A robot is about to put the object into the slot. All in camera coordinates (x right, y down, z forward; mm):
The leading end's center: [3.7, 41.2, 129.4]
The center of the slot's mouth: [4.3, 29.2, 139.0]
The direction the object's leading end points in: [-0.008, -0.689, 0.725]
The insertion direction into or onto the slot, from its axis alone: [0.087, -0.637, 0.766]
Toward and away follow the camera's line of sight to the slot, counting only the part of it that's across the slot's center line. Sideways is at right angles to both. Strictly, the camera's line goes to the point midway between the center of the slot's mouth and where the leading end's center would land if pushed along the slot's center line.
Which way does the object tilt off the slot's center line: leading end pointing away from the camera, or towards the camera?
towards
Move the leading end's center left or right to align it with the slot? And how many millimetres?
left, 0.7 mm
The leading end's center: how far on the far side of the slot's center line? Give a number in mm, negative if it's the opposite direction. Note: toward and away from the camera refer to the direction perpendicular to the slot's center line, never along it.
+3.1
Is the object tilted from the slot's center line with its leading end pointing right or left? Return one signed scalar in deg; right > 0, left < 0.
-5.5
